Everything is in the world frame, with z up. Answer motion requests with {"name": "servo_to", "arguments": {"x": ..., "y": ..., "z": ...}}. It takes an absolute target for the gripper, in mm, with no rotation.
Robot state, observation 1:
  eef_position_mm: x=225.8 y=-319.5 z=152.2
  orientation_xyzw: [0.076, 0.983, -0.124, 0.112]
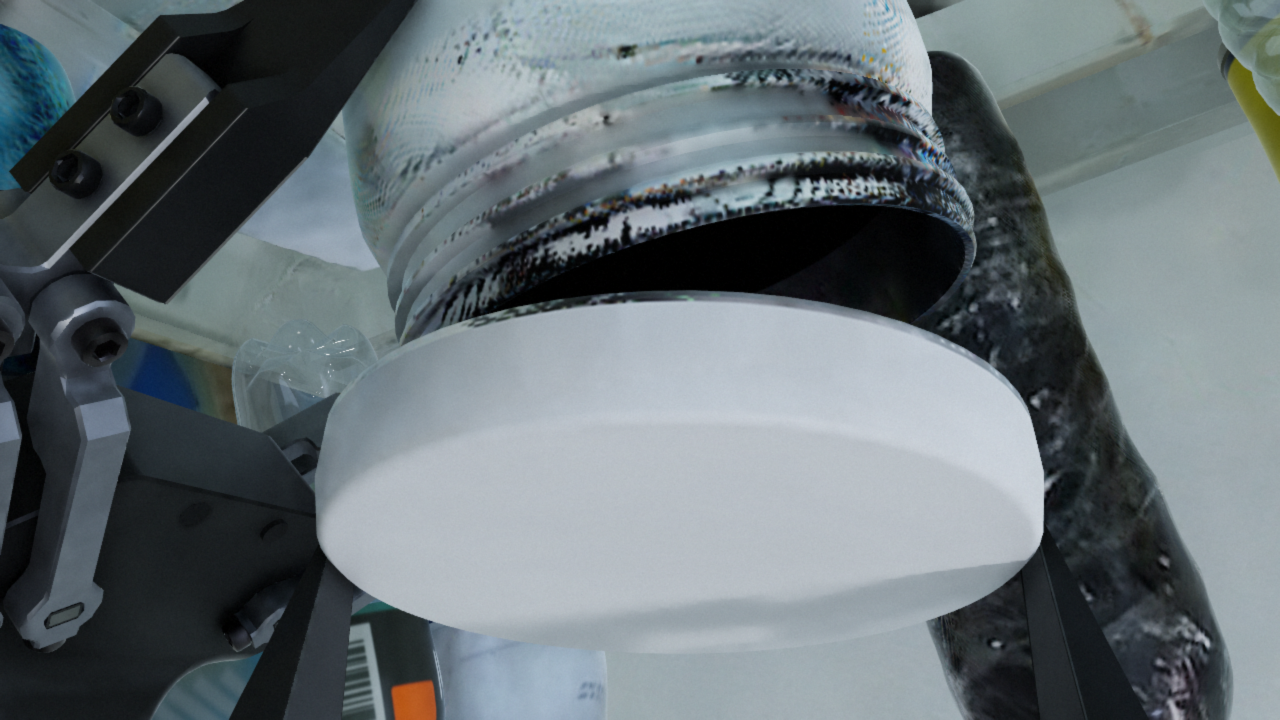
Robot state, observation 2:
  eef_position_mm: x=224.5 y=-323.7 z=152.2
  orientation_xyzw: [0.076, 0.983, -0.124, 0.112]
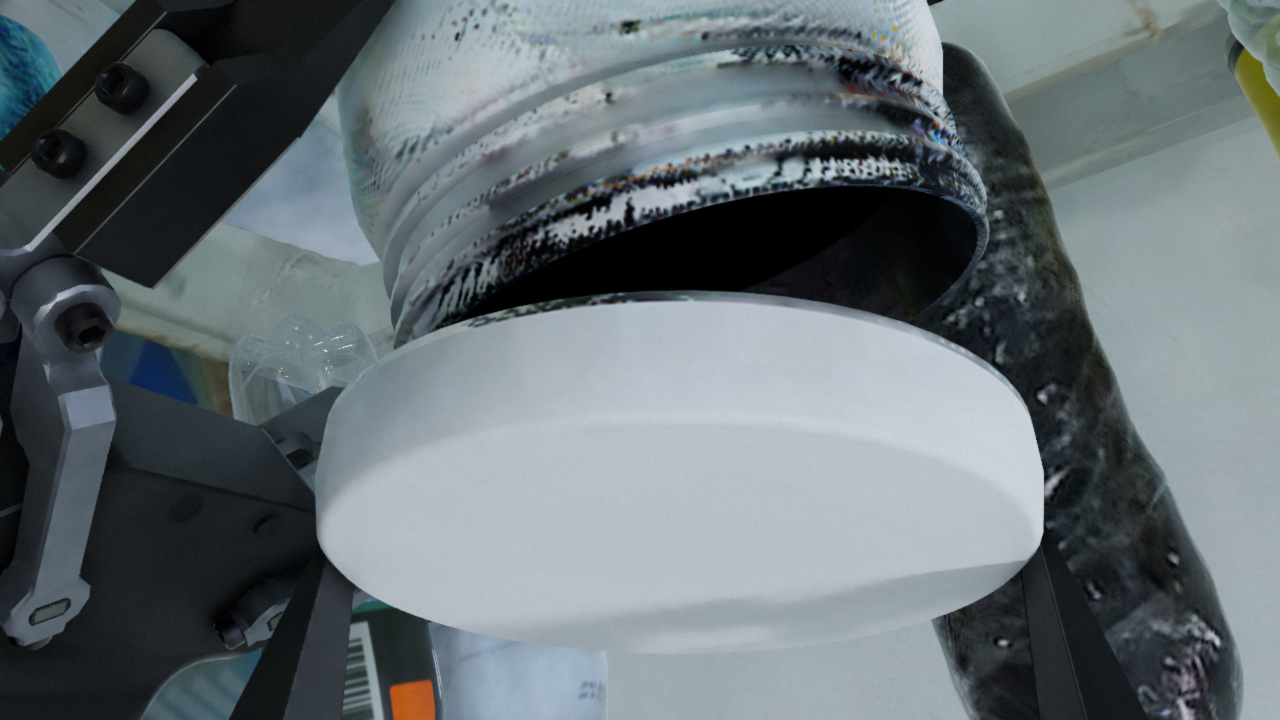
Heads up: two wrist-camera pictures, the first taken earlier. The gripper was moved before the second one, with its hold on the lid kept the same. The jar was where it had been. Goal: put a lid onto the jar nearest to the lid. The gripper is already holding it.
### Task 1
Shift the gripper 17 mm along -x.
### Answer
{"name": "servo_to", "arguments": {"x": 207.5, "y": -323.7, "z": 152.2}}

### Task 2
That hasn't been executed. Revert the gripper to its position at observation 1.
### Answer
{"name": "servo_to", "arguments": {"x": 225.8, "y": -319.5, "z": 152.2}}

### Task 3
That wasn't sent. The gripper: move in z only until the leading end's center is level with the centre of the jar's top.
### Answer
{"name": "servo_to", "arguments": {"x": 224.5, "y": -323.7, "z": 130.7}}
